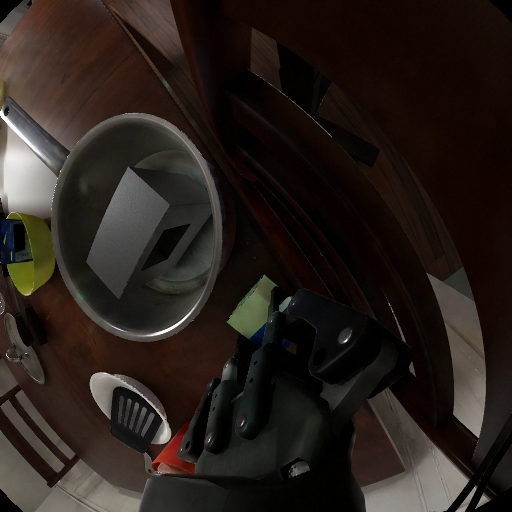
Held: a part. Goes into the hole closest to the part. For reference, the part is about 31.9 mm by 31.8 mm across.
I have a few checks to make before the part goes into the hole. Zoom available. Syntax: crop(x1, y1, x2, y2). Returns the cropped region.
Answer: crop(70, 130, 300, 360)
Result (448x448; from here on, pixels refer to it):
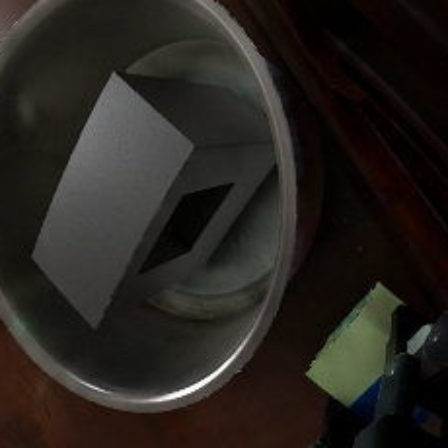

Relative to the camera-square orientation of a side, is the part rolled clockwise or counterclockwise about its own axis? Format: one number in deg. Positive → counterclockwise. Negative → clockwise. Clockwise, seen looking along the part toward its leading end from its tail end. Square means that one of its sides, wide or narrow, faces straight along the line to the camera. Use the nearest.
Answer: 29

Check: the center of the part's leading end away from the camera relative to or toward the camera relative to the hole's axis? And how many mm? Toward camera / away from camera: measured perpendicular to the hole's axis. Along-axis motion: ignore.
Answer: Can't tell exactly from this view: somewhere between 4.0 mm away and 14.0 mm away. A closer look or another angle would help.

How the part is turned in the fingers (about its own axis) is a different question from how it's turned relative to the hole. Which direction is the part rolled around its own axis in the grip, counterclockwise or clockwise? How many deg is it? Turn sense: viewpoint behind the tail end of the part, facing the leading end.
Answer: Clockwise, 1 degree

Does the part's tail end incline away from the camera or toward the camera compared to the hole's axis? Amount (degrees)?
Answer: 0 degrees
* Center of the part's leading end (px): (343, 326)
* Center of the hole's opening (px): (187, 226)
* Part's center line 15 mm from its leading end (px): (375, 352)
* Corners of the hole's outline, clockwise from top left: (183, 194), (236, 181), (190, 251), (135, 277)
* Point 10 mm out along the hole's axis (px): (206, 245)
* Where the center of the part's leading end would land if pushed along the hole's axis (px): (209, 209)
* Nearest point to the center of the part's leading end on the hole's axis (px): (325, 349)
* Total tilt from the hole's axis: 1 degree
